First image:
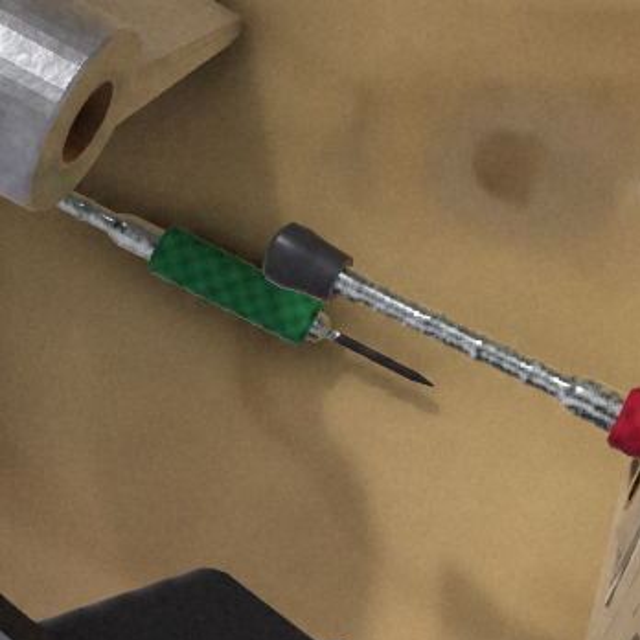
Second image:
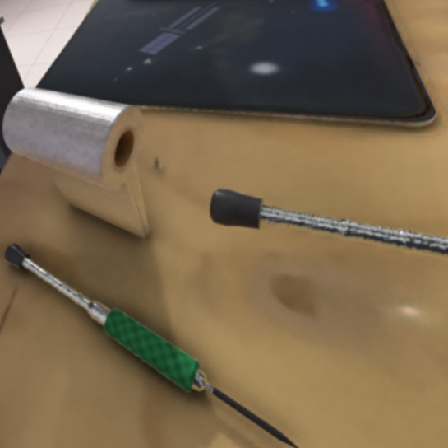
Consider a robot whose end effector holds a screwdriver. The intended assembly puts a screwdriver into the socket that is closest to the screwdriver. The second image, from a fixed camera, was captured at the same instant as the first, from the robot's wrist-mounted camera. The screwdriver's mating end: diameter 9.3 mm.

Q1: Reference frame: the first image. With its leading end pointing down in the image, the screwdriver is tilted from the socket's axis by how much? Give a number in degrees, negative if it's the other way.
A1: 2
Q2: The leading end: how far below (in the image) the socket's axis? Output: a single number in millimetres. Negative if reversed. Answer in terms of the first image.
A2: 3.2
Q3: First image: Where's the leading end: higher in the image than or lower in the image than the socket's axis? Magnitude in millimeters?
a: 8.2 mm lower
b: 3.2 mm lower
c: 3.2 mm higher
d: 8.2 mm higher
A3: b
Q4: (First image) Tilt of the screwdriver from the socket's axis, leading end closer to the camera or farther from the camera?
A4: farther
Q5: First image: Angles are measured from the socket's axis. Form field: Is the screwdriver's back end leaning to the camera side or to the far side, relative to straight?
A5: The back end leans 11° to the camera side.
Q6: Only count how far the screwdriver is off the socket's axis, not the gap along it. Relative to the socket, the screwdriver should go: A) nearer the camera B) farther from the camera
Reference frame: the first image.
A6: A
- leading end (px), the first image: (276,248)
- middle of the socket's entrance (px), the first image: (88,122)
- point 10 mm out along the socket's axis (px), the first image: (161,161)
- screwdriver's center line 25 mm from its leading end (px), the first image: (436,325)
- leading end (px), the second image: (213,205)
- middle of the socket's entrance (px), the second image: (124,148)
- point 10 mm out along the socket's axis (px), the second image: (156,157)
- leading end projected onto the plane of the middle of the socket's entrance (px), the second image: (118,172)
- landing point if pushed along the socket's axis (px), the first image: (88,150)
